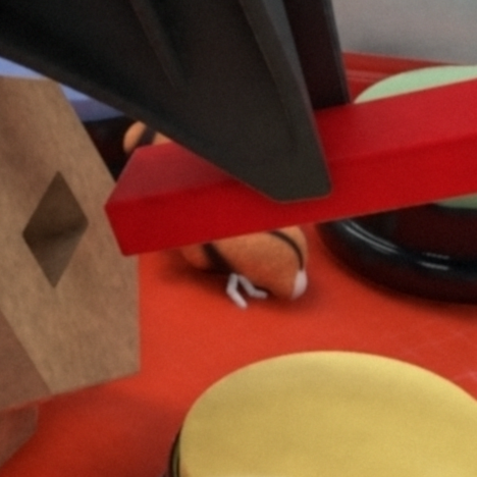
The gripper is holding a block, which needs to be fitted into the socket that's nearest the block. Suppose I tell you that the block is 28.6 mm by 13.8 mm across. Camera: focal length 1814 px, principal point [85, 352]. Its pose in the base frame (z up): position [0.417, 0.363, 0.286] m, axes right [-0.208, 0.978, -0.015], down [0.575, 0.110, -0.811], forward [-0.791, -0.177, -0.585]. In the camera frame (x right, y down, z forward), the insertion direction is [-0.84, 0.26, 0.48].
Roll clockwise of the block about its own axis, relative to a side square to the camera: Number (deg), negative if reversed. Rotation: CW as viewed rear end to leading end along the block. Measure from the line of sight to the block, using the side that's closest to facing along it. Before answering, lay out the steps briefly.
Across its leading end, its midline runs from [117, 175] to [137, 228]
Square to the camera, that would run from [122, 172] to [133, 232]
So it's rolled about 25° counterclockwise
Answer: -25
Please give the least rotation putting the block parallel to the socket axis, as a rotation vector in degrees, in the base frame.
[8, -1, 0]
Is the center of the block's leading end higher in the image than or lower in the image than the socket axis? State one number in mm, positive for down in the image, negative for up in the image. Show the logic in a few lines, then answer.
Leading end at [127, 202], socket at [56, 228]
Gap along the axis ≈ 19.5 mm
Pushed straight in, it lands at [55, 227]
Its miss has a component of 1.0 px up in the image
Scale that way ≈ 4.35 px/mm
Offset = 1.0 / 4.35 = 0.2 mm
Answer: -0.2
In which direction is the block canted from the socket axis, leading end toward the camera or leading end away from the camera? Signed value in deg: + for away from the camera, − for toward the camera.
-3
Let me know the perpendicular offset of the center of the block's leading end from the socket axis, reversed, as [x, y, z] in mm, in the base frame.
[0.0, 0.1, -0.2]
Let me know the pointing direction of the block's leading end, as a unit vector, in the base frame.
[-0.06, -0.94, -0.35]
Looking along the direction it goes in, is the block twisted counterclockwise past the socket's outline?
No.
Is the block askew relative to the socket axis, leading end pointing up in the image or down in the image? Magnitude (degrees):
up, 8°
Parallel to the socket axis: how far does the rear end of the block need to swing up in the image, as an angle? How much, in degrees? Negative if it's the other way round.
+8
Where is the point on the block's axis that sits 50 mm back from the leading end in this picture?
[339, 161]
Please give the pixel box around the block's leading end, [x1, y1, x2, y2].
[100, 146, 153, 260]
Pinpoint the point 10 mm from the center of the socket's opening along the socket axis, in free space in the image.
[93, 215]
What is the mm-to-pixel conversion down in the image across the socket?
4.3
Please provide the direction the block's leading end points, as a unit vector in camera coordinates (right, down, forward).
[-0.90, 0.14, 0.42]
